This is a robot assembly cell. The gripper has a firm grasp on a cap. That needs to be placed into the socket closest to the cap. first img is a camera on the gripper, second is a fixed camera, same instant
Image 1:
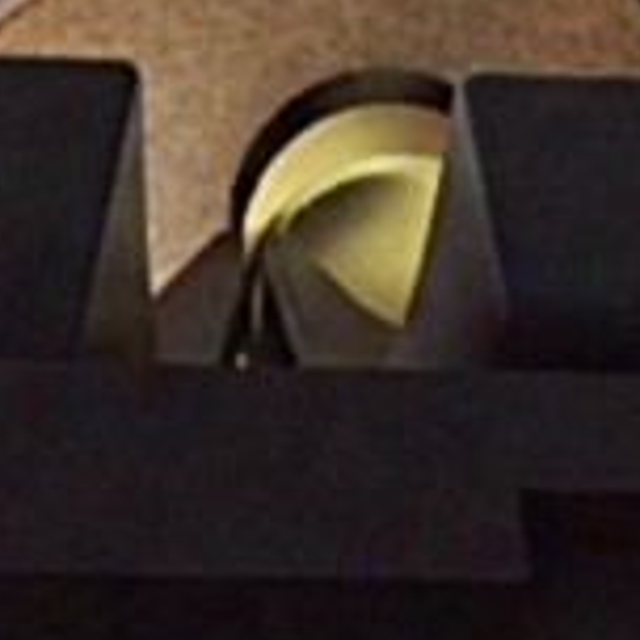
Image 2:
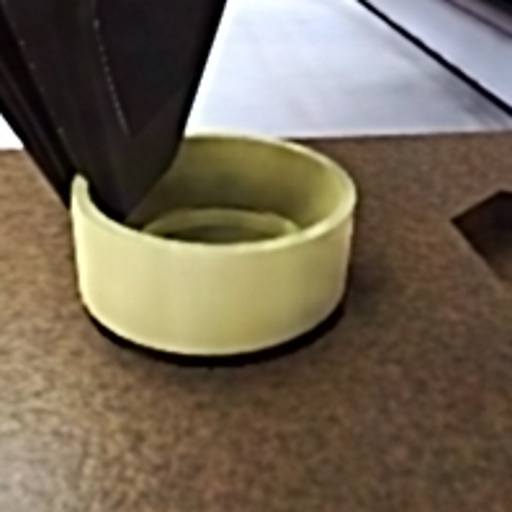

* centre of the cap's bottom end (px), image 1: [387, 245]
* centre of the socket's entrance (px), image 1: [382, 219]
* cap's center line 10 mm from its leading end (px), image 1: [393, 297]
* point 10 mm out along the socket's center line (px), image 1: [388, 272]
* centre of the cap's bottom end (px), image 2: [219, 277]
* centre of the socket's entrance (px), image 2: [224, 275]
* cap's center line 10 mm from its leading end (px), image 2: [220, 204]
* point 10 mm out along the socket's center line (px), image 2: [224, 207]
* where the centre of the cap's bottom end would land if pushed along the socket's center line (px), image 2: [219, 285]
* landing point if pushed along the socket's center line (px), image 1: [386, 238]
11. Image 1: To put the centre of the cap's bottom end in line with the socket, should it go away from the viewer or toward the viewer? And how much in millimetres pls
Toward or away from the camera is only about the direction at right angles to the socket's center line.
toward, 2.2 mm
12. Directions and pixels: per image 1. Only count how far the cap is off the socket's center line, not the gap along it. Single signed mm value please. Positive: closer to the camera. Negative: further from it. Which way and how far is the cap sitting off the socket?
-2.2
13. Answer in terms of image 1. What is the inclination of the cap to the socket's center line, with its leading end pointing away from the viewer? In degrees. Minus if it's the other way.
+2.4
